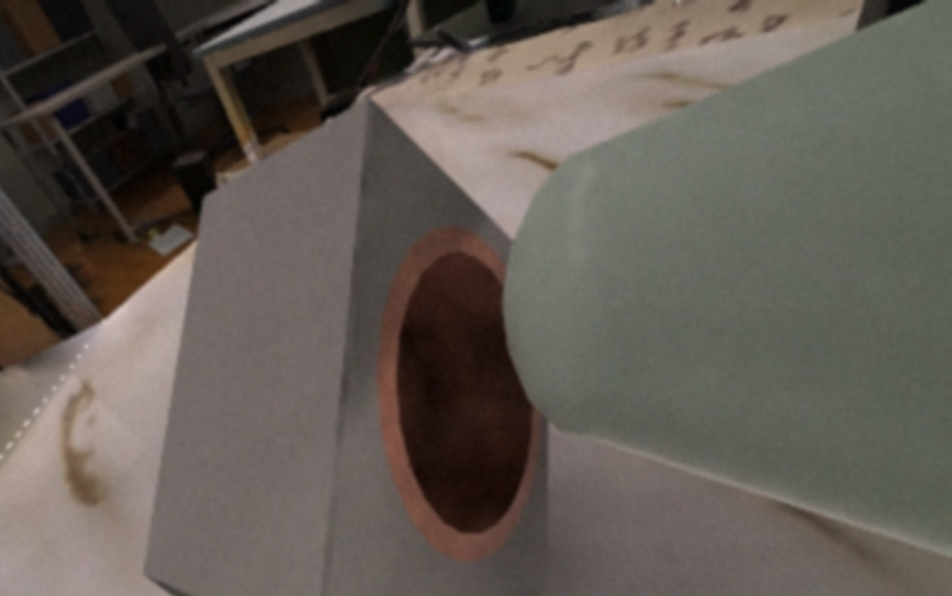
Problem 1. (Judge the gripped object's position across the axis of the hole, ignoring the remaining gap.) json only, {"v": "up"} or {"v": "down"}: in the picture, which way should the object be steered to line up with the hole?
{"v": "down"}
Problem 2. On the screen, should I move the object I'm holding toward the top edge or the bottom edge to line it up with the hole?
bottom
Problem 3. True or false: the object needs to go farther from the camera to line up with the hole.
True
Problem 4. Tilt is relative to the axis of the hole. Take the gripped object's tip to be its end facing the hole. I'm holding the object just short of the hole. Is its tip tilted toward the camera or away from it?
Toward the camera.
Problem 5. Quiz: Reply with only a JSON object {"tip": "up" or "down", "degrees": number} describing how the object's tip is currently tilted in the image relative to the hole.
{"tip": "up", "degrees": 7}
